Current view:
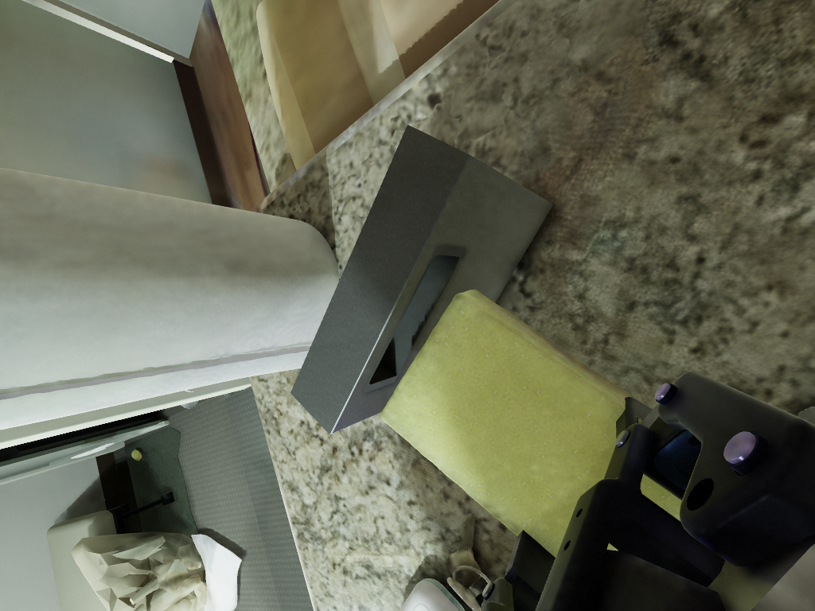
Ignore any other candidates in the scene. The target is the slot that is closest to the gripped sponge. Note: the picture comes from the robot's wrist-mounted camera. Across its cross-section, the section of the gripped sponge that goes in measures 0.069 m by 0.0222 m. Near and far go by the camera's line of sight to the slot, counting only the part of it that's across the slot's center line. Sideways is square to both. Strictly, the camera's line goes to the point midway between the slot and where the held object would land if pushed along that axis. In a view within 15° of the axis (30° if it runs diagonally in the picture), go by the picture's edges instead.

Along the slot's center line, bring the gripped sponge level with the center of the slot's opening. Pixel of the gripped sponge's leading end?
(399, 333)
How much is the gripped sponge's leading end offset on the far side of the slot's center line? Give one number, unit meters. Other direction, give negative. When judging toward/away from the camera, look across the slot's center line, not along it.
-0.0045
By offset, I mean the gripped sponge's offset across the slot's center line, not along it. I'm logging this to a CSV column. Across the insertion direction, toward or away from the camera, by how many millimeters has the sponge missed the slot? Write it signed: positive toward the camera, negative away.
4.5
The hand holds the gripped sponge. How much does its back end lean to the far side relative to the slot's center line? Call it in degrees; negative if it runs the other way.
9
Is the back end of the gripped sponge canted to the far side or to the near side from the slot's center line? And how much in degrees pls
far side, 9 deg
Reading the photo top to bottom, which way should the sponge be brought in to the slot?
Toward the top
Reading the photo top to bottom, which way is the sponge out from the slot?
Toward the bottom
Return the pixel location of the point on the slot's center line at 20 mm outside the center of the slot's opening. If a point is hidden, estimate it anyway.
(445, 346)
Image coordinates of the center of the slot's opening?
(413, 321)
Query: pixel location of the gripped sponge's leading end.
(423, 352)
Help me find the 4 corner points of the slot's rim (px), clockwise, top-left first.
(435, 254), (460, 257), (396, 376), (367, 385)
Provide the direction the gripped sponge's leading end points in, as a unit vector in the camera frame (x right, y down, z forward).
[-0.77, -0.57, 0.30]
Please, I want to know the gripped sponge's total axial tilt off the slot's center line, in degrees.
9 deg
